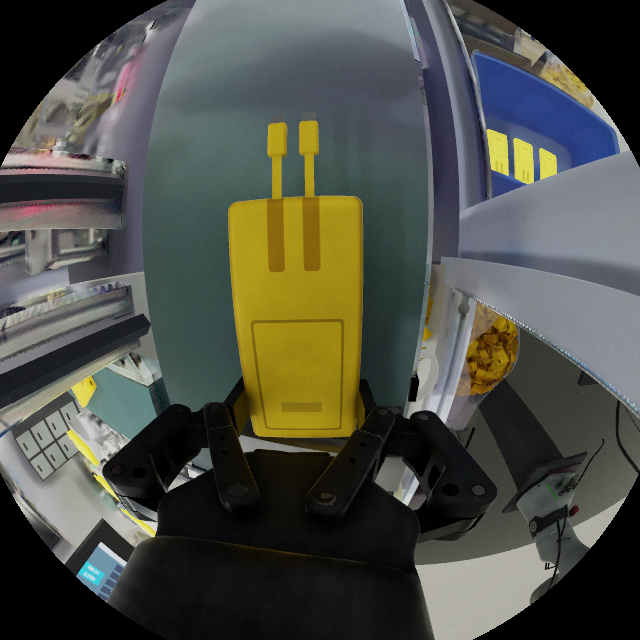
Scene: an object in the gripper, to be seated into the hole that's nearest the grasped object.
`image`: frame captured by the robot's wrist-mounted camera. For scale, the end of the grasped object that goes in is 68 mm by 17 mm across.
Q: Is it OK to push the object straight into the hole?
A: Not yet. Turn the object 12 degrees clockwise, as seen from its back end. Move the object 0.4 cm farther from the camera. Then guide it straight in.

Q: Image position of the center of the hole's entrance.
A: (304, 430)

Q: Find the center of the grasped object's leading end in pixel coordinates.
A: (304, 432)

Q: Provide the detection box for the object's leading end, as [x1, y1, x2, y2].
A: [255, 424, 354, 438]

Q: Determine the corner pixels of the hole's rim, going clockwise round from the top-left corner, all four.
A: (262, 412), (359, 426), (356, 447), (250, 430)

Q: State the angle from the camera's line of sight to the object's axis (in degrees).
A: 48 degrees

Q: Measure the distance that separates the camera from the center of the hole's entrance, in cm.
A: 17.5 cm

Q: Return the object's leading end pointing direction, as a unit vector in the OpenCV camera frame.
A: [0.02, 0.96, 0.28]

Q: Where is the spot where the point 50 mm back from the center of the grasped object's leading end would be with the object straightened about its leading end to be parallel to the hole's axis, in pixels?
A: (301, 368)

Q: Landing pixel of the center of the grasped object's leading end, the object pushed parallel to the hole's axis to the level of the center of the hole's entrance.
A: (304, 433)
